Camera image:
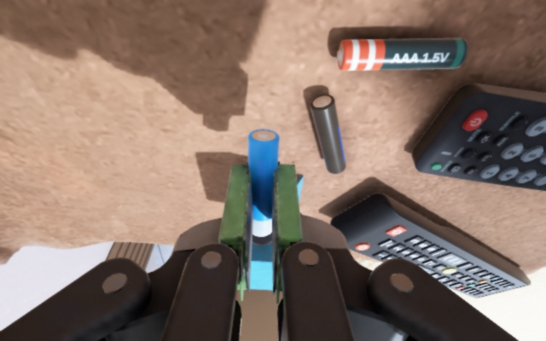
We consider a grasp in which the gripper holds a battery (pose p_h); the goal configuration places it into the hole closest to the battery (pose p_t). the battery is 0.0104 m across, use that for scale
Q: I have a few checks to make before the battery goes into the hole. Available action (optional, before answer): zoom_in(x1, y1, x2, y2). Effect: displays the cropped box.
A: zoom_in(160, 140, 330, 310)
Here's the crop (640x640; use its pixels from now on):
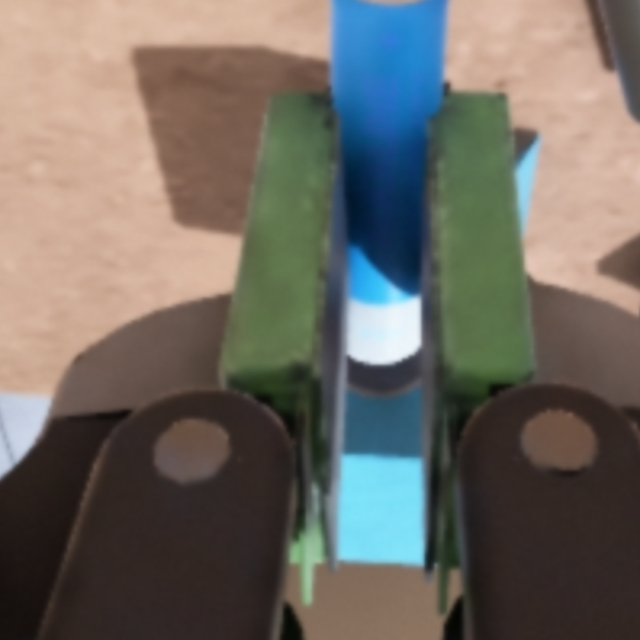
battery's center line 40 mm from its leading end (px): [389, 15]

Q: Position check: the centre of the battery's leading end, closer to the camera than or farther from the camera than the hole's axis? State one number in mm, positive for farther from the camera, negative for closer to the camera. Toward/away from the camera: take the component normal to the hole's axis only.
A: -9

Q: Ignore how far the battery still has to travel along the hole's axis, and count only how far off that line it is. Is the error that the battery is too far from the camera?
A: No

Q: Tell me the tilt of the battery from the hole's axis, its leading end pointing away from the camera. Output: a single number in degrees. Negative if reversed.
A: -14
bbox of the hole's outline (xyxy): [326, 294, 435, 392]
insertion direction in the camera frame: [-0.03, 0.66, 0.75]
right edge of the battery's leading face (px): [426, 331]

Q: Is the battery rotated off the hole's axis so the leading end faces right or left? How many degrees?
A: left, 2°

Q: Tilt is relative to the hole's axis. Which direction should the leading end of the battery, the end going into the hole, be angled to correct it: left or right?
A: right

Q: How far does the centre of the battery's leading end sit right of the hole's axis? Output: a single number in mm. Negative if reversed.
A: 0
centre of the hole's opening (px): [381, 341]
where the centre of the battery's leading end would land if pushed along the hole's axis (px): [380, 406]
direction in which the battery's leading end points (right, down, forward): [-0.05, 0.82, 0.57]
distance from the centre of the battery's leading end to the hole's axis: 9 mm
